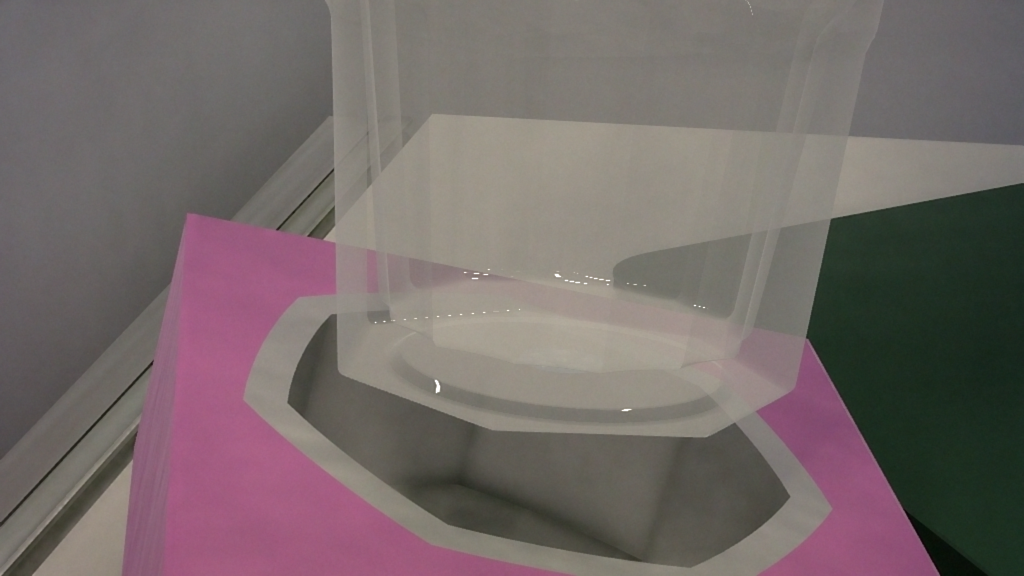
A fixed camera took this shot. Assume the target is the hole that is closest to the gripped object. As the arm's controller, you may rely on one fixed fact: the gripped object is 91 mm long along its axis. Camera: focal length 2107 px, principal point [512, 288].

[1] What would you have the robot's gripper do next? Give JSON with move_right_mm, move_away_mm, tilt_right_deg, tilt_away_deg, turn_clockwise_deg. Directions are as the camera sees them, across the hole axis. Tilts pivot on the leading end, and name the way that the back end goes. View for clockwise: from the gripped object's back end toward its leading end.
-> {"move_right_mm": -0.9, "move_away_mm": -0.4, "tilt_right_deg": 11, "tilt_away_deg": -7, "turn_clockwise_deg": 0}

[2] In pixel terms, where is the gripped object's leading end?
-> [560, 369]

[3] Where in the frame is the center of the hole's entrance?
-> [538, 422]

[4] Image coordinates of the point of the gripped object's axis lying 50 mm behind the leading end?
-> [593, 22]

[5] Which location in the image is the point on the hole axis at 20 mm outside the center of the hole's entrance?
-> [575, 300]

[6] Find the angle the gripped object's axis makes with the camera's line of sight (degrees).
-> 74.1°

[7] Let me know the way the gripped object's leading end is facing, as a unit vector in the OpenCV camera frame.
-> [-0.08, 0.97, 0.24]

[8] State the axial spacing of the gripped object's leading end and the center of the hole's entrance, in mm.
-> 8.9 mm

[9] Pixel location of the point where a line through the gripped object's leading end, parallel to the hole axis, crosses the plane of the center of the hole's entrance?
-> [544, 423]

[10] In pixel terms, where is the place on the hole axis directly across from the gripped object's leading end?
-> [554, 369]
